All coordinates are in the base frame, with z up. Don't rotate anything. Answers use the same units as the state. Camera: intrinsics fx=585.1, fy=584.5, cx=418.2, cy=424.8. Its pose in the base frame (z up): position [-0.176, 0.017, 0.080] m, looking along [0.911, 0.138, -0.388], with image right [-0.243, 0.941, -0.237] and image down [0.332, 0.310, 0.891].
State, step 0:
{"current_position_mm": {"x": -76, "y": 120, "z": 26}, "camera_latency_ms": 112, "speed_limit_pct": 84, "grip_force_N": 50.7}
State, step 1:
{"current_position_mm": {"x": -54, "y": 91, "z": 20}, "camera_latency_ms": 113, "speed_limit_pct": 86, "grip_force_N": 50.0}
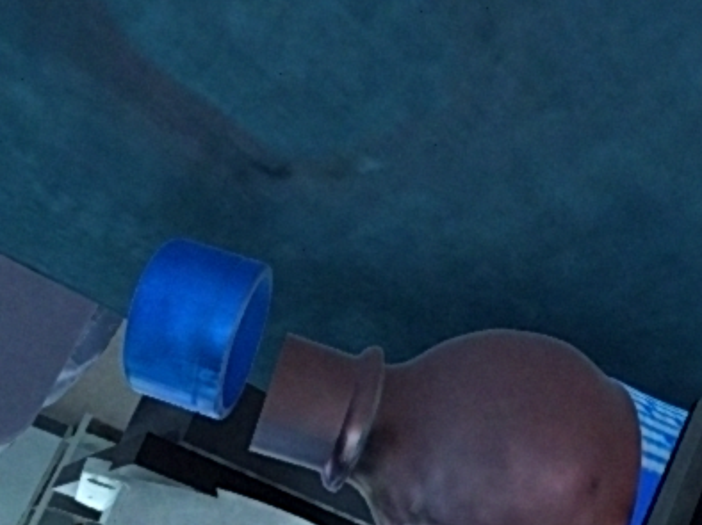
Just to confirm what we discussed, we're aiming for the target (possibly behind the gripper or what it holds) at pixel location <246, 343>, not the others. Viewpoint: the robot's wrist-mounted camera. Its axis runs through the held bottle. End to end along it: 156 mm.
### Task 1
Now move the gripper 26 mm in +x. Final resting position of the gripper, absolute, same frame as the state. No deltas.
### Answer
{"x": -28, "y": 91, "z": 20}

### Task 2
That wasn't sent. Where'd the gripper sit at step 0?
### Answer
{"x": -76, "y": 120, "z": 26}

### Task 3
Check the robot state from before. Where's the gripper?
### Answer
{"x": -54, "y": 91, "z": 20}

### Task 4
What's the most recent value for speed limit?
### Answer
86%
